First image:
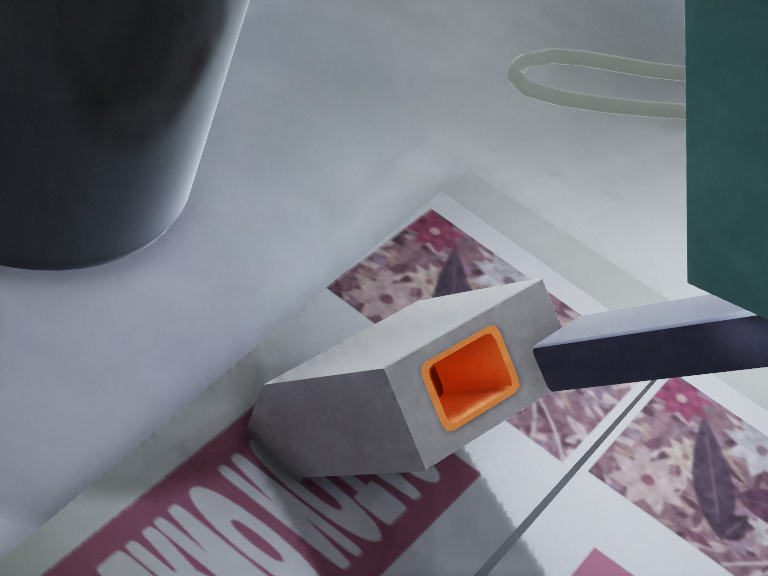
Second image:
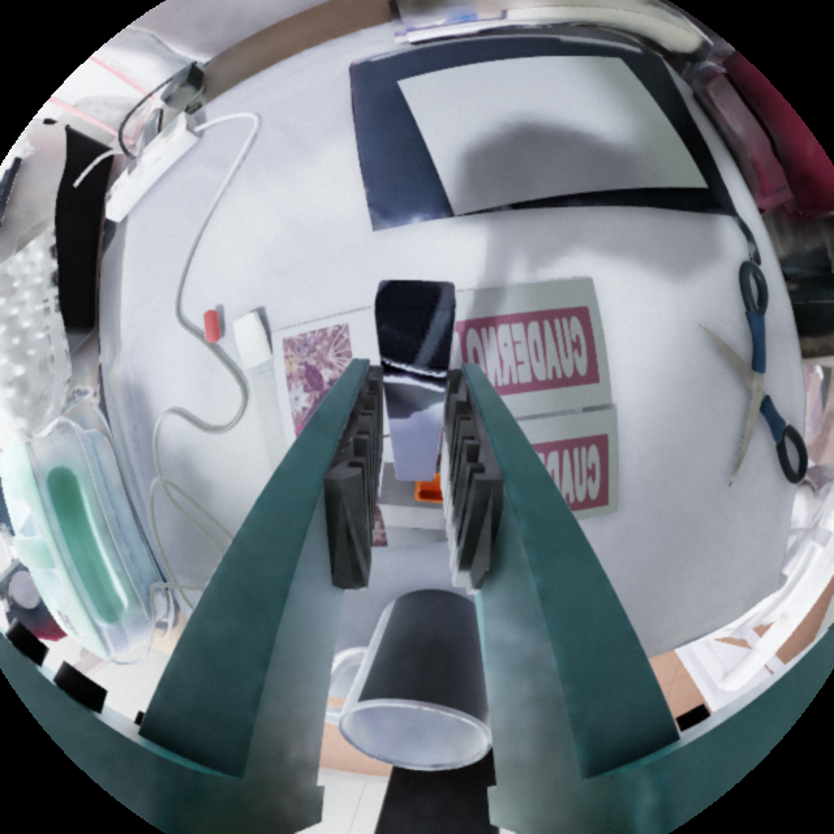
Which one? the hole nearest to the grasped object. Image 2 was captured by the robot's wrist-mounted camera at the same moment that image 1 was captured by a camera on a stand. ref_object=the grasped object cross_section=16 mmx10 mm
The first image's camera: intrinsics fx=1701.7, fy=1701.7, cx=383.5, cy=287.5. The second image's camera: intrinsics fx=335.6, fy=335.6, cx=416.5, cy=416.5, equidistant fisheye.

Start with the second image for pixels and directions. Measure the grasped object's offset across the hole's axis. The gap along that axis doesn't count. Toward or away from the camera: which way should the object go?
Toward the camera

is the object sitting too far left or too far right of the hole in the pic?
too far left

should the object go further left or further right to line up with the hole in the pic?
further right

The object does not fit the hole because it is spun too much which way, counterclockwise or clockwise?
counterclockwise

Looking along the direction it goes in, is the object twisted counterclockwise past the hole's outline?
Yes.

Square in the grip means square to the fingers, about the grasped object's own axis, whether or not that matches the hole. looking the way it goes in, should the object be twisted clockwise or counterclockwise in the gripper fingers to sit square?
counterclockwise

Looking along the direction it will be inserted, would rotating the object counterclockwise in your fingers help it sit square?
Yes
